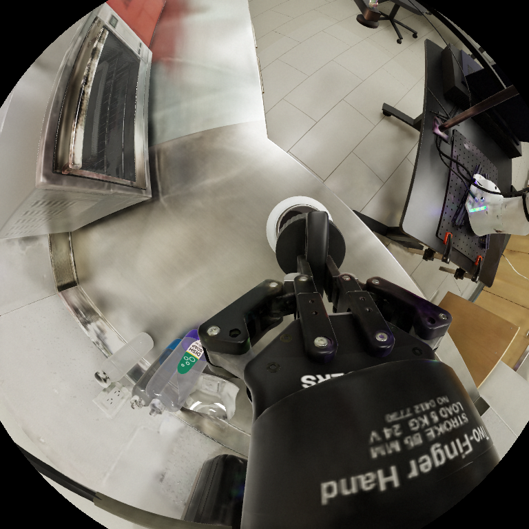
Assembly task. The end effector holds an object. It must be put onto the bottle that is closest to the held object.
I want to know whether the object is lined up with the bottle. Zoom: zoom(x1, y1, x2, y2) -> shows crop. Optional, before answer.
zoom(260, 190, 390, 320)
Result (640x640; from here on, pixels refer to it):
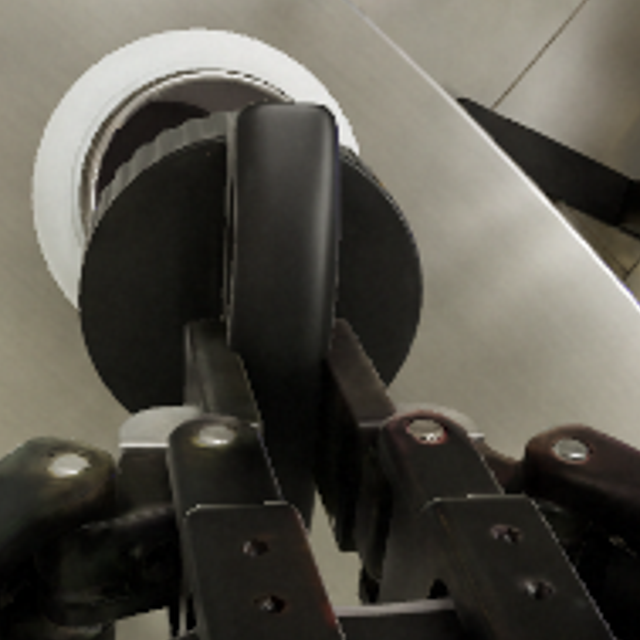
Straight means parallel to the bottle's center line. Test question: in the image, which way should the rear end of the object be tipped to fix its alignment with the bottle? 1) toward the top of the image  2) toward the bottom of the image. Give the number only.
1
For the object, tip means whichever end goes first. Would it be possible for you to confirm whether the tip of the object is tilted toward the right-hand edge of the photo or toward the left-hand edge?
It is tilted toward the right-hand edge.
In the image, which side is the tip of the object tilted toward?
Right
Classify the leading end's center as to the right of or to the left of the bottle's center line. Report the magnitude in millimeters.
right, 4.4 mm
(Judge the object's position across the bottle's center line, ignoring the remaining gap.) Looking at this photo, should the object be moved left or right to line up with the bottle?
It should be moved left.
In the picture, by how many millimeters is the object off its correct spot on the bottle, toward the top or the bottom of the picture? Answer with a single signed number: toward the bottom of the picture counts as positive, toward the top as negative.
+14.5 mm
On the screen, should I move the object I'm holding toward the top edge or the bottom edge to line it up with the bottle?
top
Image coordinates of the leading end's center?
(244, 269)
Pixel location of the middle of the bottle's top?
(214, 198)
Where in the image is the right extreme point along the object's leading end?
(401, 274)
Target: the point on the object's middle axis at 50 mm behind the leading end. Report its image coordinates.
(269, 372)
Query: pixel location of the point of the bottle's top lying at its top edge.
(214, 70)
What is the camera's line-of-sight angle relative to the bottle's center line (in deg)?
6°
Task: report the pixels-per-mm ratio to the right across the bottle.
4.3
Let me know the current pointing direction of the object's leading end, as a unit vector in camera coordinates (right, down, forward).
[0.11, -0.43, 0.90]
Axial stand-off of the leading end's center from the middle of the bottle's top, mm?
Can't tell exactly when looking along the axis: roughly 3 to 29 mm. A side view would settle it.
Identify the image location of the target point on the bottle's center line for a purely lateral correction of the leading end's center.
(224, 200)
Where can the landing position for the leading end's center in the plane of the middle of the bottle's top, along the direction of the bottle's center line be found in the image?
(232, 261)
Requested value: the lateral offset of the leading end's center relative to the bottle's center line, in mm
15.1 mm
